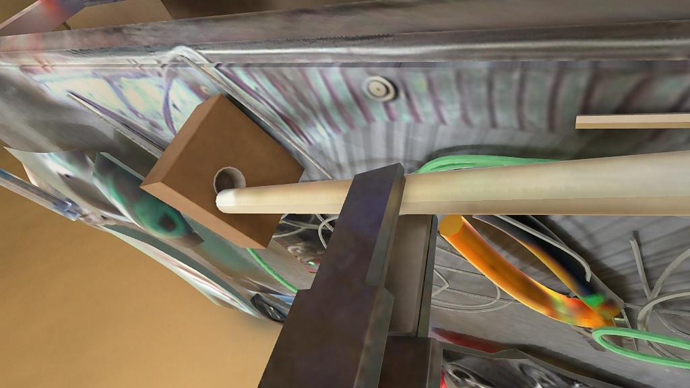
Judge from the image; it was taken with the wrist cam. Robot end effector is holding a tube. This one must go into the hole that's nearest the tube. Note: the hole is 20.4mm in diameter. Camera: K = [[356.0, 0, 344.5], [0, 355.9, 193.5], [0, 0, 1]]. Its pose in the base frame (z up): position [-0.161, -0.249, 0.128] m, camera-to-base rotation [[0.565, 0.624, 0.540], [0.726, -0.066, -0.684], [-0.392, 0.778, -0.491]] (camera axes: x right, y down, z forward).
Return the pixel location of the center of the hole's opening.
(230, 184)

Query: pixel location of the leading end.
(226, 201)

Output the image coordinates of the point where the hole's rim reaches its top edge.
(227, 168)

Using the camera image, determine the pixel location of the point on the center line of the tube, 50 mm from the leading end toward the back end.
(275, 199)

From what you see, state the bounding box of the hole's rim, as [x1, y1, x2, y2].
[215, 168, 244, 200]

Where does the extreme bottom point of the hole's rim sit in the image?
(232, 200)

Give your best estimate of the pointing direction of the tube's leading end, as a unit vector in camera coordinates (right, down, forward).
[-0.74, 0.03, 0.67]

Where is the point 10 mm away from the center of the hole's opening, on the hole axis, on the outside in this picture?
(238, 182)

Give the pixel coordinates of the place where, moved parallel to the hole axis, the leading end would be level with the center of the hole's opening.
(224, 201)

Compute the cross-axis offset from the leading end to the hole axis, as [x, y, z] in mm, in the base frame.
[-3.6, 0.0, -11.0]

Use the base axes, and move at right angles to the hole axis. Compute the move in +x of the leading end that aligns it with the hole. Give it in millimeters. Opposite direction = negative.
-3.6

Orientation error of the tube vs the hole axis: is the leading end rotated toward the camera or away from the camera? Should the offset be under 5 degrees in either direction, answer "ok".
ok

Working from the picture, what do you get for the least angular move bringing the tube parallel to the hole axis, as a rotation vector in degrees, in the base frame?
[-1, 0, 2]

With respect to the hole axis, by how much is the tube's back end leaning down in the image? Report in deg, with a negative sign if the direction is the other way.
+1.9

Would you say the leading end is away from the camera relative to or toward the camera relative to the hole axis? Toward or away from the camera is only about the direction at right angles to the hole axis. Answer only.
Toward

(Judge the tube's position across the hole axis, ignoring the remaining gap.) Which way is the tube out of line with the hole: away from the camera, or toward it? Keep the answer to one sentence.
It is out of line toward the camera.
